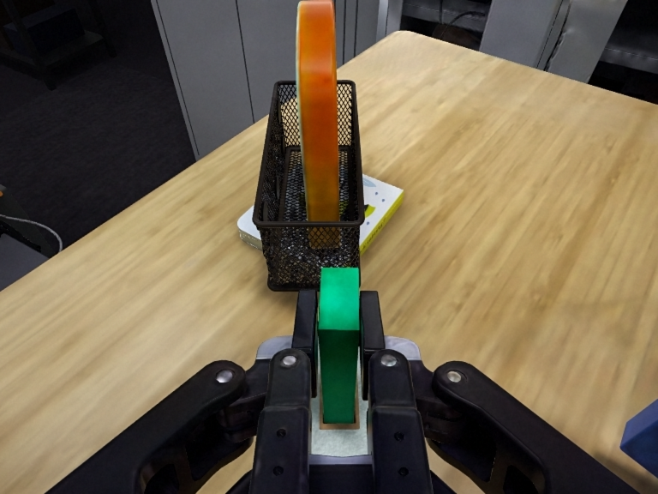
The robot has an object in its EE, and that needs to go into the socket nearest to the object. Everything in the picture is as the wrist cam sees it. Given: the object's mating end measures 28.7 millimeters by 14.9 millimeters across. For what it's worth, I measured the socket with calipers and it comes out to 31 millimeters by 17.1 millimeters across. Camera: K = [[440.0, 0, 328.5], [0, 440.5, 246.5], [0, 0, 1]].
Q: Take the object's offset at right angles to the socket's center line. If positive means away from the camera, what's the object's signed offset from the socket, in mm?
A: -2 mm

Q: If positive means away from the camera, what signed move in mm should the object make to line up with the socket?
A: +2 mm

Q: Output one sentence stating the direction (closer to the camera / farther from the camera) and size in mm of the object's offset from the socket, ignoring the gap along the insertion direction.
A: The object is 2 mm closer to the camera.

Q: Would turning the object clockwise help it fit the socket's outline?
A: No.
